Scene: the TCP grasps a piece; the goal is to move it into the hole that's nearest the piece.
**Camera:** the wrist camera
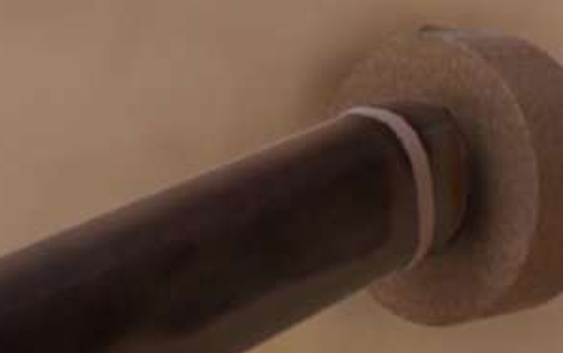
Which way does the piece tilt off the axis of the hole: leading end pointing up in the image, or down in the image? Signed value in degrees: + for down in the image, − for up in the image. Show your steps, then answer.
Leading end at (426,165)
50 mm back along its center line: (262,243)
If it were straight, that would be at (239,182)
The difference has a component of 63.3 px down in the image
At about 5.67 px/mm, that's 63.3 / 5.67 = 11.2 mm
Its tail end leans asin(11.2 / 50) = 13° that way, so its leading end points up in the image
=> -13

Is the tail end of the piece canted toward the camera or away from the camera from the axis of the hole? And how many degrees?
Toward, 4°

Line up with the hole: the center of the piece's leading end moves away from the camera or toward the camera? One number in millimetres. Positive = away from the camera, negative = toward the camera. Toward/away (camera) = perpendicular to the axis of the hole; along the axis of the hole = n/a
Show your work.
Leading end at (426,165), hole at (420,178)
Gap along the axis ≈ 7.2 mm
Pushed straight in, it lands at (449,163)
Its miss has a component of 30.9 px toward the camera
Scale that way ≈ 3.55 px/mm
Offset = 30.9 / 3.55 = 8.7 mm
=> 8.7
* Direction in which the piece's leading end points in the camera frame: [0.65, -0.16, 0.74]
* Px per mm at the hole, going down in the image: 4.8
